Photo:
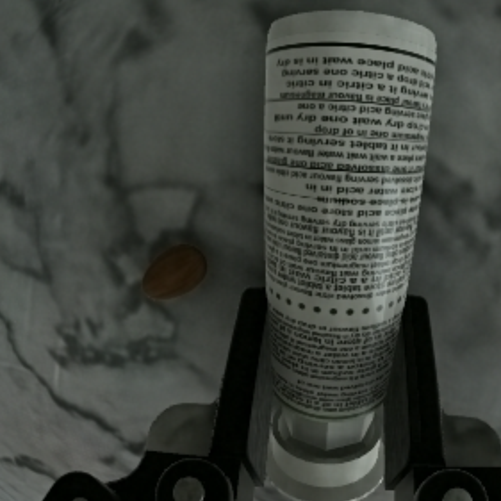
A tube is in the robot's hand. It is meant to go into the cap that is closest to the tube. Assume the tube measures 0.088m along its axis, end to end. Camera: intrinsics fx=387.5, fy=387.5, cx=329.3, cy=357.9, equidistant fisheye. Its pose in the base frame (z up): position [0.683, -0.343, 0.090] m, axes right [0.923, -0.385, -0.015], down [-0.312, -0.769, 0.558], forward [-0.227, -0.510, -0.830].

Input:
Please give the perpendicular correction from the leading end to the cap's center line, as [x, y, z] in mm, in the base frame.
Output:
[-0.2, 0.1, 1.6]

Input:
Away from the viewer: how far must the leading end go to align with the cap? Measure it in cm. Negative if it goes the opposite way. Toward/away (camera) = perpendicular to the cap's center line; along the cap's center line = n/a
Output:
-0.2

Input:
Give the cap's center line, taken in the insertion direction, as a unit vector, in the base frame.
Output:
[-0.43, -0.90, 0.04]

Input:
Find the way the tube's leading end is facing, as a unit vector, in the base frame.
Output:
[-0.43, -0.90, -0.04]

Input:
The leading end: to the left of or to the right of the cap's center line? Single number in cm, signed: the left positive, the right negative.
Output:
0.0

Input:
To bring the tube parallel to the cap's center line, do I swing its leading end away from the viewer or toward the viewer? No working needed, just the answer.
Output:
toward

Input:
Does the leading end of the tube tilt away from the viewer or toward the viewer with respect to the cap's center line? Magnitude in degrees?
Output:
4 deg away
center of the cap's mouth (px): (326, 423)
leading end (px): (327, 416)
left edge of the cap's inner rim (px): (278, 420)
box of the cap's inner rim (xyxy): [278, 394, 373, 459]
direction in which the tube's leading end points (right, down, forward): [-0.05, 0.81, 0.59]
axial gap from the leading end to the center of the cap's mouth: 0.1 cm
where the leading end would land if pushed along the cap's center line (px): (327, 420)
